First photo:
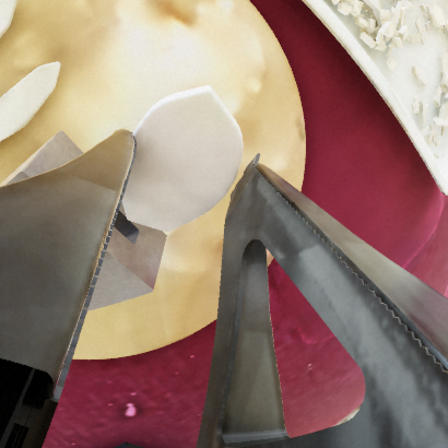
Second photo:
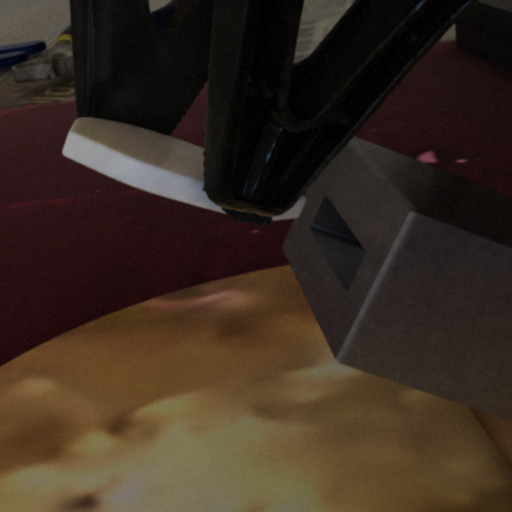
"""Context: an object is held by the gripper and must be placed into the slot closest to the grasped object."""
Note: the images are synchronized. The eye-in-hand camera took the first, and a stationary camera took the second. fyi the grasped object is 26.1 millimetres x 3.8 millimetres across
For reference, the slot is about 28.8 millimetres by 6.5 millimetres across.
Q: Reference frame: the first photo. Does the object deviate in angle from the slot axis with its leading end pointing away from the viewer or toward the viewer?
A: away
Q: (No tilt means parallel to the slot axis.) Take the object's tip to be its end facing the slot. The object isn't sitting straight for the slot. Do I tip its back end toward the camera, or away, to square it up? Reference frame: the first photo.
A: Away
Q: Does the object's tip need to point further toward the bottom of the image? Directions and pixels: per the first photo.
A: No
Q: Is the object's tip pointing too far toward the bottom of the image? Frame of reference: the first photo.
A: Yes
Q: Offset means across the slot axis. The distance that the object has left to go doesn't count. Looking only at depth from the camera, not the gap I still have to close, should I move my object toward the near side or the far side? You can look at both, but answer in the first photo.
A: Toward the near side.
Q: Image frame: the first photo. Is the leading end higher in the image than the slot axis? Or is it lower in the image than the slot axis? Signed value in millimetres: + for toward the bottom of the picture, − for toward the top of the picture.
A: 10
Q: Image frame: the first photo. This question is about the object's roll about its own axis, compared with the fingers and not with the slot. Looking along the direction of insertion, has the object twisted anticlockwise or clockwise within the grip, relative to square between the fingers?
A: clockwise
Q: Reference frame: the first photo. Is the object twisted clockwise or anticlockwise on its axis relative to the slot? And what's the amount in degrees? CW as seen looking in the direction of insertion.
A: anticlockwise, 2 deg
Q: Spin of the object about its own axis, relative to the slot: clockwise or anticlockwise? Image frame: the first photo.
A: anticlockwise
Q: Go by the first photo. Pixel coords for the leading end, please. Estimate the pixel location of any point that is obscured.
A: (146, 223)
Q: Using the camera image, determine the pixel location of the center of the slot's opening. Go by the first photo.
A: (102, 204)
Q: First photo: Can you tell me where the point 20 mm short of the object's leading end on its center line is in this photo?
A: (176, 169)
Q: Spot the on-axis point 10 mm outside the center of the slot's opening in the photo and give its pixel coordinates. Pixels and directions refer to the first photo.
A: (127, 188)
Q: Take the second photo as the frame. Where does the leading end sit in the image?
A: (284, 196)
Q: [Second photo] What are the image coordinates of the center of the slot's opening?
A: (335, 240)
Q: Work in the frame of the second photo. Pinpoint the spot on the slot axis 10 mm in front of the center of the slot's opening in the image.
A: (274, 218)
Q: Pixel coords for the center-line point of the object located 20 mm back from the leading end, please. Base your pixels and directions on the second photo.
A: (185, 170)
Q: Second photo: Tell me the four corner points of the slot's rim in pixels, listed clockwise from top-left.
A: (325, 194), (366, 252), (346, 294), (308, 230)
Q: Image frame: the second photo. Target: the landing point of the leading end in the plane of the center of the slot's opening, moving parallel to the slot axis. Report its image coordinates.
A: (324, 211)
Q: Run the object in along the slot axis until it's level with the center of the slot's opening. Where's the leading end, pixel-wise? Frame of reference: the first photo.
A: (127, 233)
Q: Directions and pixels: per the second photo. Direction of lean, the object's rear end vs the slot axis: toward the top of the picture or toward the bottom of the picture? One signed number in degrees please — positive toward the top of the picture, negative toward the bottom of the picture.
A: -4
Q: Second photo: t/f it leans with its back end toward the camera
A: true
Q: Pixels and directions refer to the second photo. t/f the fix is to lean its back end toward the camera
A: false
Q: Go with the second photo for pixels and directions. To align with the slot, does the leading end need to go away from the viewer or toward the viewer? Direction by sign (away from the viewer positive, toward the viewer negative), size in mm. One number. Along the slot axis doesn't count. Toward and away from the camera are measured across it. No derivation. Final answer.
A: -10
